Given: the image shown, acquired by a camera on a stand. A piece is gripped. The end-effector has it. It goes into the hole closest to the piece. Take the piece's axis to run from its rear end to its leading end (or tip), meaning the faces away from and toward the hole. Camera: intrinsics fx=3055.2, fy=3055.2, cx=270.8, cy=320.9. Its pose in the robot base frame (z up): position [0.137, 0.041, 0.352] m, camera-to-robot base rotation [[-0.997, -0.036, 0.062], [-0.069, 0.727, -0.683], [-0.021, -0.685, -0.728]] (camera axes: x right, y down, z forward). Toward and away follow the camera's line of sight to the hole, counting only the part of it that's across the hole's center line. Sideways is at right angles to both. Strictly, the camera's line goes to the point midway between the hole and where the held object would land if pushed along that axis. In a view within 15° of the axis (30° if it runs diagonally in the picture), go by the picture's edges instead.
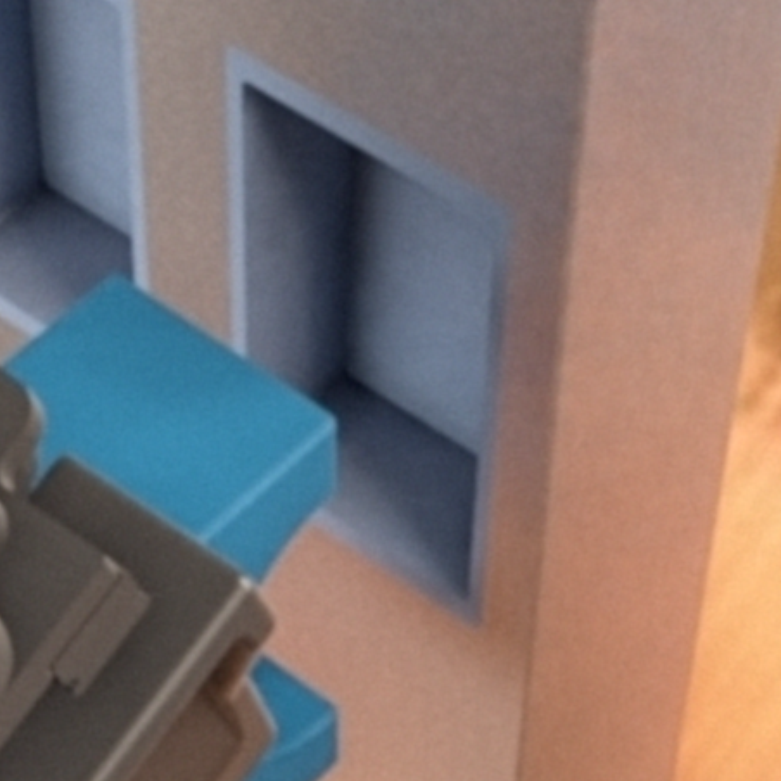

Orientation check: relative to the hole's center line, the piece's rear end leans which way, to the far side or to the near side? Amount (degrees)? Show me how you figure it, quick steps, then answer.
If it were straight, the piece would be seen about 62° from end-on
It's seen about 64° from end-on
Its rear end leans 64 - 62 = 2° to the far side, so its leading end points to the near side
So: Far side, 2°
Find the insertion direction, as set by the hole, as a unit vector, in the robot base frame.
[-0.60, -0.80, 0.00]
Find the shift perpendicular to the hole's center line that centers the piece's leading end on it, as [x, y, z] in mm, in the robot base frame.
[2.8, -2.1, 3.3]
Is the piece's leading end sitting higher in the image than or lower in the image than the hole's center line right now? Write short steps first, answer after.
Leading end at [233, 526], hole at [360, 353]
Gap along the axis ≈ 25.2 mm
Pushed straight in, it lands at [385, 389]
Its miss has a component of 43.4 px toward the bottom of the picture
Scale that way ≈ 9.18 px/mm
Offset = 43.4 / 9.18 = 4.7 mm
So: Lower
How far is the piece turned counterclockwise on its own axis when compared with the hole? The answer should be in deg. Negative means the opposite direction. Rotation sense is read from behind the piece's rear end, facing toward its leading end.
0
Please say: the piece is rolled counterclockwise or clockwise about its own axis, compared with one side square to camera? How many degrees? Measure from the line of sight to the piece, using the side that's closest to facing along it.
Counterclockwise, 29°
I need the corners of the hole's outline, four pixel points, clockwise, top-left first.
[241, 77], [495, 226], [468, 605], [247, 459]
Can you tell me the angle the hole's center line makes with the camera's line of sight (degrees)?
58°
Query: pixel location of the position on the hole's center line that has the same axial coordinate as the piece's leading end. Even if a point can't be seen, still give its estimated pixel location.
[206, 489]
